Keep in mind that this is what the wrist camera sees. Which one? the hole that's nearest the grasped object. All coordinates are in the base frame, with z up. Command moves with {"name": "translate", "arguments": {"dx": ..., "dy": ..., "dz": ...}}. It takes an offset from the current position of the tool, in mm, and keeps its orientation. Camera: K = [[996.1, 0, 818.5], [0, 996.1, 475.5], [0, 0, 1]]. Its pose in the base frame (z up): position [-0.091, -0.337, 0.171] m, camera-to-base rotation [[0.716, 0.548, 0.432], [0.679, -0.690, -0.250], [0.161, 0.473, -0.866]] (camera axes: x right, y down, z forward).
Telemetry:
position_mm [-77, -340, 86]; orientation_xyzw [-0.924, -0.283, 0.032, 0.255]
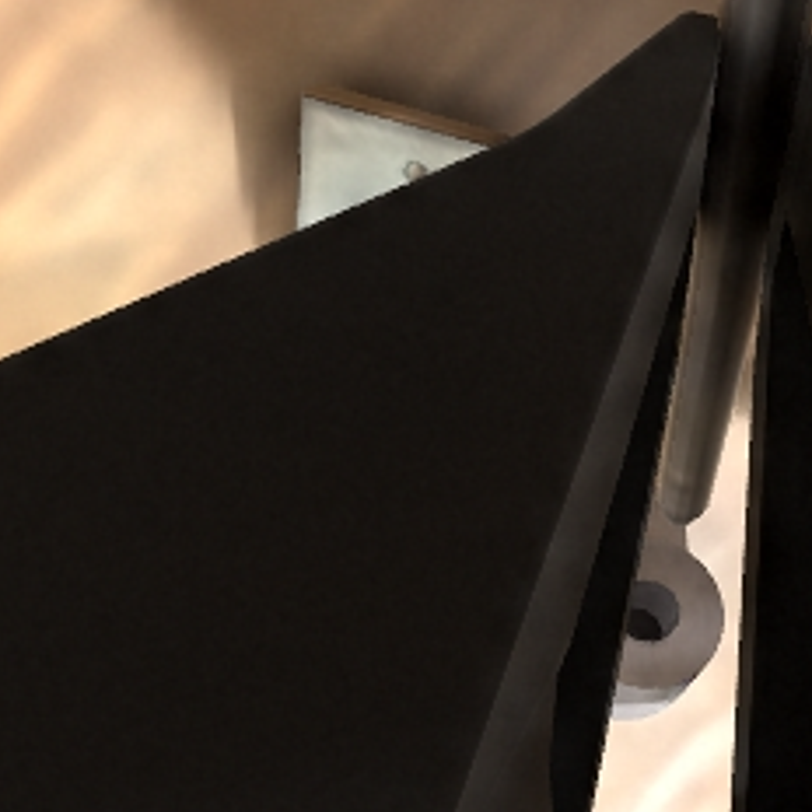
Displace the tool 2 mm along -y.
{"name": "translate", "arguments": {"dx": 0, "dy": -2, "dz": 0}}
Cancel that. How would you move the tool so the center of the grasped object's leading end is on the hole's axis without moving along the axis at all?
{"name": "translate", "arguments": {"dx": 2, "dy": -5, "dz": 7}}
